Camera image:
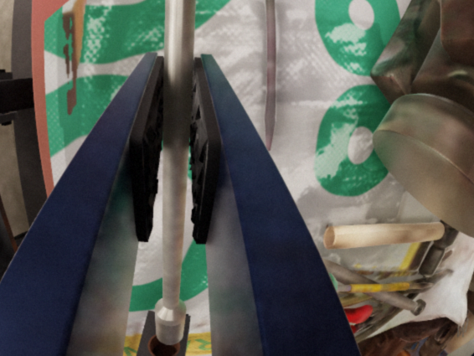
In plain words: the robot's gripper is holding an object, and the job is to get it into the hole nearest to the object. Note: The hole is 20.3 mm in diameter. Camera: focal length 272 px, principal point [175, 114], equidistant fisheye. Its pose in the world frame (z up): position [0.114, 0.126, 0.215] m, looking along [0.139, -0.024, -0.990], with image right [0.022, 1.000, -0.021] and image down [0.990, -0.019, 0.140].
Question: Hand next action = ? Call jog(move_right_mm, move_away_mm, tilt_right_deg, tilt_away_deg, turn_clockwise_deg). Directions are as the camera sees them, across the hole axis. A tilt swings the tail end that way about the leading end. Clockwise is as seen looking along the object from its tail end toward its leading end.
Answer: jog(-4.1, 3.2, -1, 1, 0)
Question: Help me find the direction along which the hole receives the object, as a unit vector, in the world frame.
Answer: [0.98, -0.03, -0.21]
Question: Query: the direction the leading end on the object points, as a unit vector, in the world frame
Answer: [0.97, -0.05, -0.22]
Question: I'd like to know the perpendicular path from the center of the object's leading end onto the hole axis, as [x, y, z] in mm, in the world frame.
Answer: [-0.7, -4.4, -2.7]
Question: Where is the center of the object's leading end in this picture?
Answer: [169, 333]
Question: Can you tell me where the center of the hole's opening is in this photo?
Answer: [164, 345]
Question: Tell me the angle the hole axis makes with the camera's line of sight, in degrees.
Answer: 21°
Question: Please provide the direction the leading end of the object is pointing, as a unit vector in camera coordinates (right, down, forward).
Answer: [-0.03, 0.93, 0.36]
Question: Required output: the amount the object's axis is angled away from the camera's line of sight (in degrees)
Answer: 23°
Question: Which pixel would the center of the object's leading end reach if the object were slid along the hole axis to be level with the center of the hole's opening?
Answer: [170, 349]
